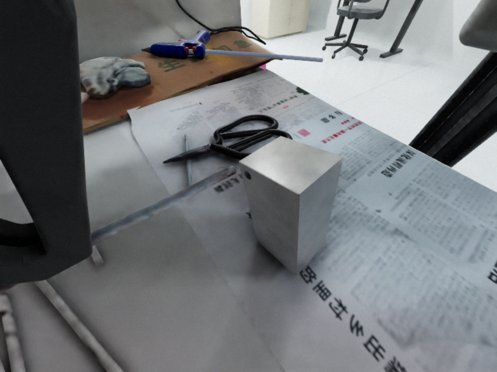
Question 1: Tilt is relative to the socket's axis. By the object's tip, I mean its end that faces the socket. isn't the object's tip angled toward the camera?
no
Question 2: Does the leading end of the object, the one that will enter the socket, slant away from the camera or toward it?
away
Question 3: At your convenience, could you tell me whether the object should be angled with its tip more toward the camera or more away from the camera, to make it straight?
Toward
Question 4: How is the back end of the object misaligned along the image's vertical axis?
Tilted up
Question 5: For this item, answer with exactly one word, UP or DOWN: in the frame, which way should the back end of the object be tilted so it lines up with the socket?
DOWN
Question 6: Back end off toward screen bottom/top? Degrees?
Toward screen top, 4.2°
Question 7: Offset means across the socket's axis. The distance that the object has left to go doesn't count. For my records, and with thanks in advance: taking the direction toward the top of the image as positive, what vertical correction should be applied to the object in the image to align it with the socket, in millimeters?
-7 mm
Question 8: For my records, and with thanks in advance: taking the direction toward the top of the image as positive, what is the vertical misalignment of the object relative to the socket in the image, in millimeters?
+7 mm
